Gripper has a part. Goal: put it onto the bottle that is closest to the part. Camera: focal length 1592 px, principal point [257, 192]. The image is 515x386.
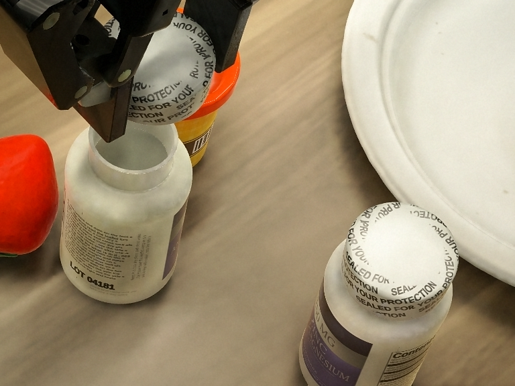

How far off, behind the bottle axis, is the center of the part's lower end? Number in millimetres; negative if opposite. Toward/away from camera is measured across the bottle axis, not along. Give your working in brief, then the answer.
Leading end at [152, 80], bottle at [133, 136]
Gap along the axis ≈ 31.2 mm
Pushed straight on, it lands at [144, 134]
Its miss has a component of 3.6 px away from the viewer
Scale that way ≈ 2.32 px/mm
Offset = 3.6 / 2.32 = 1.6 mm
Answer: 1.6
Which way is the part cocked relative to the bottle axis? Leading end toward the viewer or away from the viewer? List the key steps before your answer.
Leading end at [152, 80]
10 mm back along its center line: [154, 63]
If it were straight, that would be at [155, 62]
The difference has a component of 0.6 px toward the viewer
At about 2.39 px/mm, that's 0.6 / 2.39 = 0.3 mm
Its upper end leans asin(0.3 / 10) = 2° that way, so its leading end points away from the viewer
Answer: away
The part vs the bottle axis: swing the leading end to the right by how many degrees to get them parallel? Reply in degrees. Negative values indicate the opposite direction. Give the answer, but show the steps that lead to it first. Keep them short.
Leading end at [152, 80]
10 mm back along its center line: [154, 63]
If it were straight, that would be at [155, 62]
The difference has a component of 0.1 px to the left
At about 3.04 px/mm, that's 0.1 / 3.04 = 0.0 mm
Its upper end leans asin(0.0 / 10) = 0° that way
Answer: 0
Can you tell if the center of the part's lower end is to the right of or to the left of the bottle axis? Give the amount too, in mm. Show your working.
Leading end at [152, 80], bottle at [133, 136]
Gap along the axis ≈ 31.2 mm
Pushed straight on, it lands at [144, 134]
Its miss has a component of 10.7 px to the right
Scale that way ≈ 2.86 px/mm
Offset = 10.7 / 2.86 = 3.7 mm
Answer: right, 3.7 mm
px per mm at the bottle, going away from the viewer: 2.3
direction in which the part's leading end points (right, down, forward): [-0.14, 0.52, 0.84]
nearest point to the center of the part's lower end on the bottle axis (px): [140, 82]
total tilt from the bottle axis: 2°
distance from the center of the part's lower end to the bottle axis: 4.1 mm
